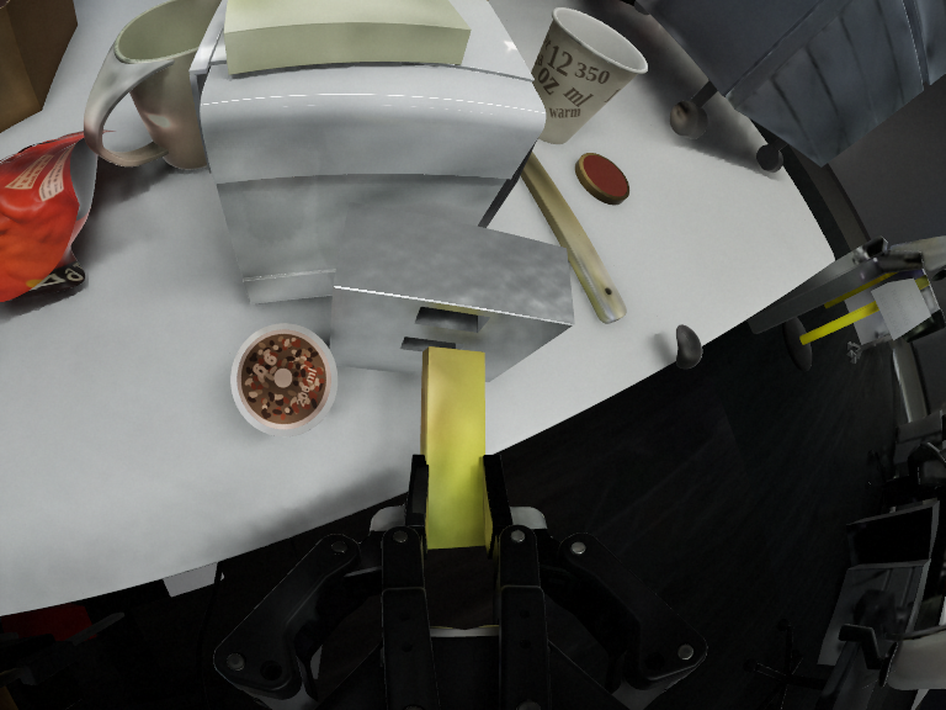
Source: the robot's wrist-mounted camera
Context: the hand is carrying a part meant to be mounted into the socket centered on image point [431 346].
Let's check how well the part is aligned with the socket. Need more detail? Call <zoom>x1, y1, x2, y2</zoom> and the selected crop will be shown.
<zoom>280, 300, 560, 580</zoom>
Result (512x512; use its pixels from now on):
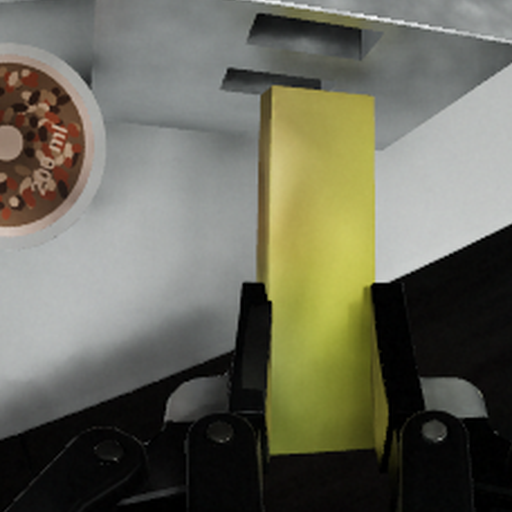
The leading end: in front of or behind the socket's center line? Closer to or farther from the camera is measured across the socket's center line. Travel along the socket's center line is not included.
in front
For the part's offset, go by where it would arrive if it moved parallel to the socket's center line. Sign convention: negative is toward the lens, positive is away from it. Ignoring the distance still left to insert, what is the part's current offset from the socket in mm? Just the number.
-8.7
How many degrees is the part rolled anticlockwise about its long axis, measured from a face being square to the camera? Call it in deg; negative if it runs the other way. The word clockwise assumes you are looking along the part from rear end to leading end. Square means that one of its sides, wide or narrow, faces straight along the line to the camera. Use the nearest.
-18
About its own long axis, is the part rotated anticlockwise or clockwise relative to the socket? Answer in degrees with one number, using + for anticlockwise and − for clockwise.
-2
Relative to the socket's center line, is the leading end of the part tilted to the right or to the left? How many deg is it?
1° left
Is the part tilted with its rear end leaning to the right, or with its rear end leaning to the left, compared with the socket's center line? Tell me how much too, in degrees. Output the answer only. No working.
1° right
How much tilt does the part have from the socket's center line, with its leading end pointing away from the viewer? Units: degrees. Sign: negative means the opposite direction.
-5
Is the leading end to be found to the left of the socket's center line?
no
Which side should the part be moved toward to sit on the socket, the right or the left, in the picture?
left
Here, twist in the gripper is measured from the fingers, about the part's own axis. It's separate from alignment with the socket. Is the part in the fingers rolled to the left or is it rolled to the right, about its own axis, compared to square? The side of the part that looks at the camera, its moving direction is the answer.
right
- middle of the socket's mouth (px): [276, 86]
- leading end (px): [316, 93]
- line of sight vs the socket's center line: 70°
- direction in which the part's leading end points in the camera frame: [0.00, -0.97, 0.24]
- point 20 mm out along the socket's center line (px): [273, 165]
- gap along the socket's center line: 4.6 mm
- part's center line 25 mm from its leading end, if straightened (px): [314, 198]
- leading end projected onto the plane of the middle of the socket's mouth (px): [316, 74]
